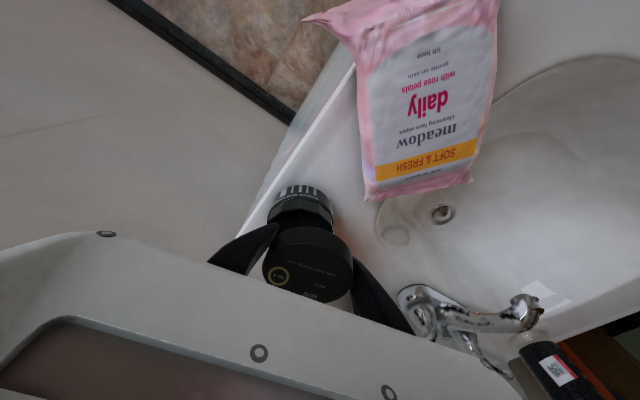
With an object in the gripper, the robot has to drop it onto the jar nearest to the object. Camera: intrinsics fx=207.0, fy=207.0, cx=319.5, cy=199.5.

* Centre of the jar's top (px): [299, 237]
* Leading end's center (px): [310, 258]
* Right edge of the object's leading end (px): [351, 264]
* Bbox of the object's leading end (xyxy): [269, 225, 352, 285]
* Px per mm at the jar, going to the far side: 0.8
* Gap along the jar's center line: 21.5 mm
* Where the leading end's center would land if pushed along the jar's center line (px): [310, 241]
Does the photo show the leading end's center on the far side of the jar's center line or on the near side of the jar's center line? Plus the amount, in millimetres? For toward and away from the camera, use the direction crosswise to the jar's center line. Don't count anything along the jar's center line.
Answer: Far side, 4.9 mm
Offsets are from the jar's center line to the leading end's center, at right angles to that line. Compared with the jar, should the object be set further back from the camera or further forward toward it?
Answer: Further forward
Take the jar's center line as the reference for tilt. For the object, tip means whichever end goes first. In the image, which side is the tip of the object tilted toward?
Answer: Right
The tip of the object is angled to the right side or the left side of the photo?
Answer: It is angled to the right side.
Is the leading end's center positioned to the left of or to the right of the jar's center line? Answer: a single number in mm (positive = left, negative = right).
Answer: -11.2
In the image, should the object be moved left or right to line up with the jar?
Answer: Left
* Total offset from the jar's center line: 12.2 mm
